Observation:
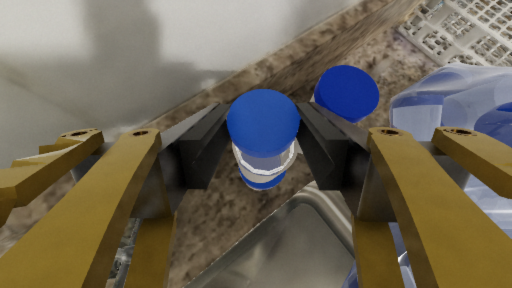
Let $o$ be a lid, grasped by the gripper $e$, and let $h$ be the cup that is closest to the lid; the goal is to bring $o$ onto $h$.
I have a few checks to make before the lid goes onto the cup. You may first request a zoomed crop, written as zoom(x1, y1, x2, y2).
zoom(180, 40, 350, 210)
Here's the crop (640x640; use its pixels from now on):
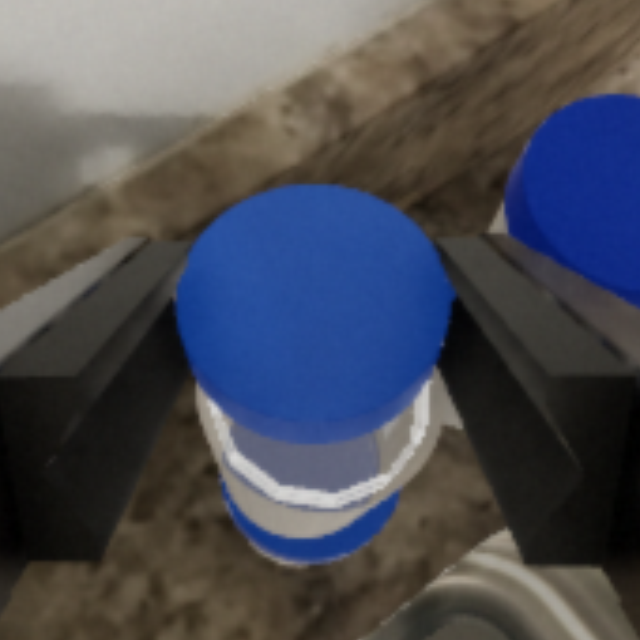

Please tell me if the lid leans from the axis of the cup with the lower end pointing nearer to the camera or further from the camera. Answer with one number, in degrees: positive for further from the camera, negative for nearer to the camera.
-4

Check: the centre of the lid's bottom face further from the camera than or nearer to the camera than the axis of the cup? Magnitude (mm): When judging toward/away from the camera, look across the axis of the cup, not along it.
further, 11 mm

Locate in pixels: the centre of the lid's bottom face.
(311, 323)

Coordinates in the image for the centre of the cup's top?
(320, 390)

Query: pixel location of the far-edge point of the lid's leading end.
(338, 219)

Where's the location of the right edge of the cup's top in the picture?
(430, 417)

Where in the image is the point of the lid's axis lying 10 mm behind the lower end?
(312, 293)

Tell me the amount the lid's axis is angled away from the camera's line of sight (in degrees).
29°

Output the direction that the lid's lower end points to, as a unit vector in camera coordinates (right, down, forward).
[0.03, 0.40, 0.92]

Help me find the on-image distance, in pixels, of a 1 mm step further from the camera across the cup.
5.3

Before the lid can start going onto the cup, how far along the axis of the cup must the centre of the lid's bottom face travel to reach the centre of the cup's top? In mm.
3 mm

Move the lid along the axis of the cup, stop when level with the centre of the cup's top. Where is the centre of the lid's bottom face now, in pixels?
(310, 330)

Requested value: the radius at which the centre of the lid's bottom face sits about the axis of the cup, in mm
12 mm
